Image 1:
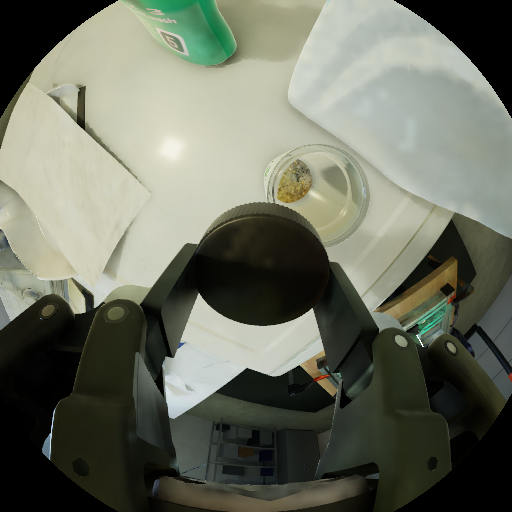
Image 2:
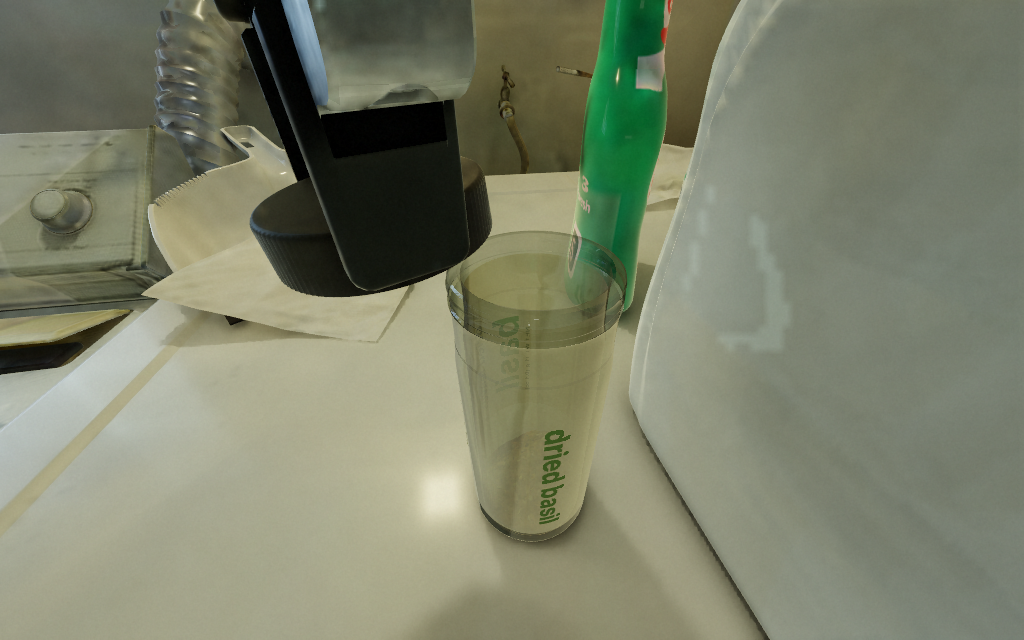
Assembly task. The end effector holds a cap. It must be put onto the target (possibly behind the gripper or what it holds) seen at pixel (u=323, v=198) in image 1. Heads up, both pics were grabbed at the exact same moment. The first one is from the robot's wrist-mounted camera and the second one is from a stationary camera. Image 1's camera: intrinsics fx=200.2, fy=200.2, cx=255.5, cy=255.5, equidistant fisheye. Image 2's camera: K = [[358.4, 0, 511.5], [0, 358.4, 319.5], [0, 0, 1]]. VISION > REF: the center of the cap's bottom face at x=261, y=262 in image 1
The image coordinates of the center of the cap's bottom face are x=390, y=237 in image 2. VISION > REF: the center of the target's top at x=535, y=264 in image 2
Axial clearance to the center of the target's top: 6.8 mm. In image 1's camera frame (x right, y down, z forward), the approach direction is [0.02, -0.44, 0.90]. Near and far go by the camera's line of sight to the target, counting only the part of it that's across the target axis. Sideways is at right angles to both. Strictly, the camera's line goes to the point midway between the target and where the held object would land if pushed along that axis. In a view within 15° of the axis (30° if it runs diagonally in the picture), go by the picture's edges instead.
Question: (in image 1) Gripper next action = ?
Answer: Tilt the cap's rear end 4° to the right and 4° nearer to the camera, pivoting on its leading end. Move the cap 34 mm to the right and 11 mm nearer to the camera. Then guide it straight on.
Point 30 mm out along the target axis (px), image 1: x=355, y=218
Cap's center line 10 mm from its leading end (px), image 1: x=260, y=277
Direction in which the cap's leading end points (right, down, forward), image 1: [0.05, -0.52, 0.85]
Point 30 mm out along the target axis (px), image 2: x=538, y=132
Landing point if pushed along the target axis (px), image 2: x=395, y=262
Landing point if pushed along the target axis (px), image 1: x=261, y=255
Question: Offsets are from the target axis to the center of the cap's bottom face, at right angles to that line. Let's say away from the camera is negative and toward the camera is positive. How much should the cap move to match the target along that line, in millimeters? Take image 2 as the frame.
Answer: +8 mm
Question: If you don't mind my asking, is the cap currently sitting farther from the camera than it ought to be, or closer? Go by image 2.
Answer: farther
